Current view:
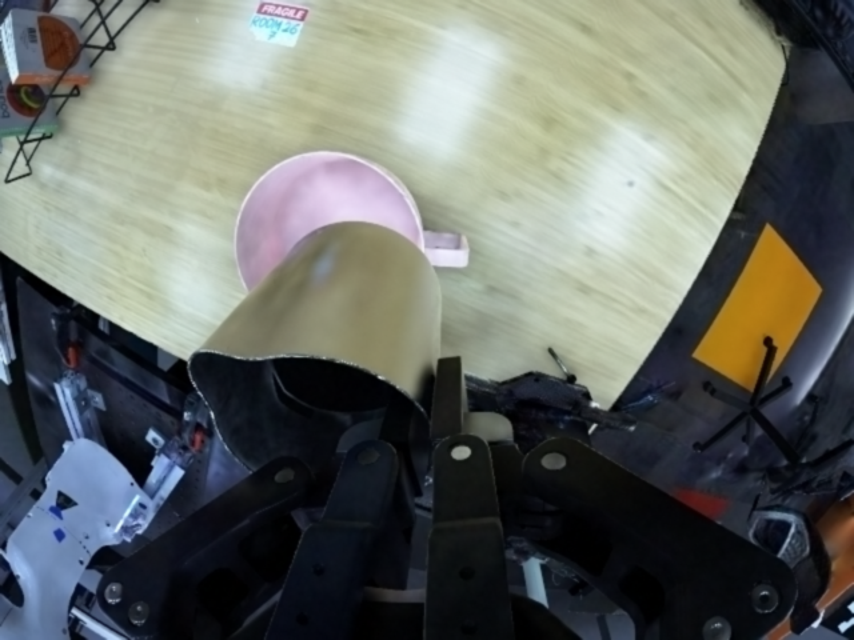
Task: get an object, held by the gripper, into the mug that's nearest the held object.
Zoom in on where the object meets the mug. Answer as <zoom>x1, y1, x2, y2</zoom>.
<zoom>140, 80, 660, 600</zoom>
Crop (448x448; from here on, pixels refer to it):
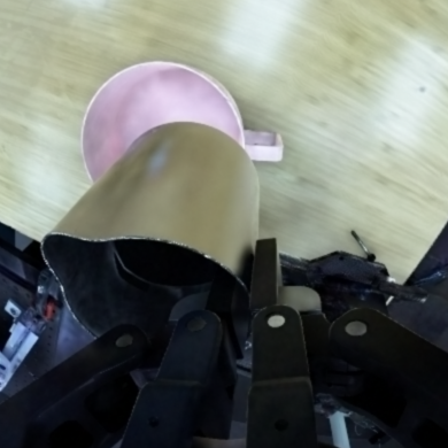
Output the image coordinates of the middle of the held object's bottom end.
(187,187)
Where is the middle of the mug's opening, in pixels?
(157,149)
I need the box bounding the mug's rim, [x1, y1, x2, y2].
[83, 64, 242, 224]
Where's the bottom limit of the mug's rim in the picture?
(165,225)
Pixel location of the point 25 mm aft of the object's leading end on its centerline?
(180,214)
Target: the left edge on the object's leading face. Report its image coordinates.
(121,189)
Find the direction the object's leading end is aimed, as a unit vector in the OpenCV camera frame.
[-0.01, -0.55, 0.84]
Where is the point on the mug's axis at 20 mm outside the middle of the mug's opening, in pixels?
(149,157)
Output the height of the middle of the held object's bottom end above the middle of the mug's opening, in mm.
63.3
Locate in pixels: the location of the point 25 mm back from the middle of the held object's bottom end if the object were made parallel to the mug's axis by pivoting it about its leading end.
(178,207)
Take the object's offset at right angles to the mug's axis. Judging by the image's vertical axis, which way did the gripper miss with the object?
Down
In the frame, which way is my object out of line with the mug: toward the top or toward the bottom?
bottom
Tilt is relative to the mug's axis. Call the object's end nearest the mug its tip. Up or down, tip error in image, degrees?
Up 9°
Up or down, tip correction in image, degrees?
Down 9°
